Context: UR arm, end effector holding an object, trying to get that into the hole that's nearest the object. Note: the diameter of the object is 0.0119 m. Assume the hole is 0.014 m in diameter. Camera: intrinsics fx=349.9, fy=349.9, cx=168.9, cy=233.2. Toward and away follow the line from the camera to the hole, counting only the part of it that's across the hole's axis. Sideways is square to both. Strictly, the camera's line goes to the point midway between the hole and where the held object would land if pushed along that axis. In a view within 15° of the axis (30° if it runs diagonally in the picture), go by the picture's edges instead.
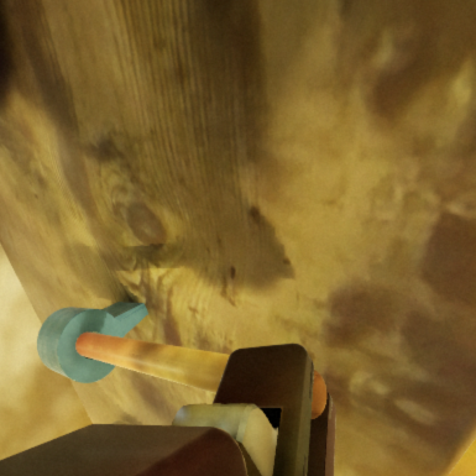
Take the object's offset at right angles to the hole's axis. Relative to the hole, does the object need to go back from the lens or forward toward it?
Back from the lens, 4.9 mm.
